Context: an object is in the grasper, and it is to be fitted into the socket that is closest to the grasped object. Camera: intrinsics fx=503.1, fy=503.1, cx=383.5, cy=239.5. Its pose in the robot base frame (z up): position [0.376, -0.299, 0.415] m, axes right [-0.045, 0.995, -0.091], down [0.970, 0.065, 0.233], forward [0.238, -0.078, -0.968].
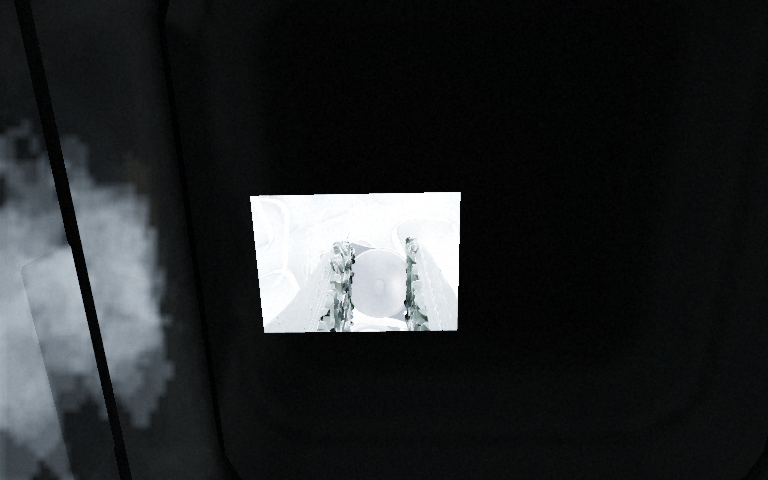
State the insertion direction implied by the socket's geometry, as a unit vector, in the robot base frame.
[0.00, 0.00, -1.00]
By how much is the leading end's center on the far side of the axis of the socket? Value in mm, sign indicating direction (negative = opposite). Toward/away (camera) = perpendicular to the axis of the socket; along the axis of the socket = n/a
4.3
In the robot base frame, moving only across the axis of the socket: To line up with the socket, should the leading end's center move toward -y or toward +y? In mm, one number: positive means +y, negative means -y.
0.1
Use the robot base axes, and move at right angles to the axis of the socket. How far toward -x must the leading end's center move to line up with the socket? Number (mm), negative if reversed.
4.4
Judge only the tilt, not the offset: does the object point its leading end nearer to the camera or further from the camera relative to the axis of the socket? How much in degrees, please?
9° further
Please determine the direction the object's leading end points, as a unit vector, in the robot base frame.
[0.15, -0.08, -0.99]
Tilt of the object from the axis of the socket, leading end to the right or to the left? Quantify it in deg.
2° left
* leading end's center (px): [379, 281]
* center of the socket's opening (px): [382, 259]
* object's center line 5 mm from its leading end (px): [379, 284]
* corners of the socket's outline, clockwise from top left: [312, 206], [462, 222], [450, 312], [307, 295]
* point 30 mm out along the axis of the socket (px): [370, 295]
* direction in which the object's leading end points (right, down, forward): [0.00, -0.09, 1.00]
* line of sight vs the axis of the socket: 17°
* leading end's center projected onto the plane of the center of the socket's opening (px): [381, 274]
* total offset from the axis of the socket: 4.4 mm
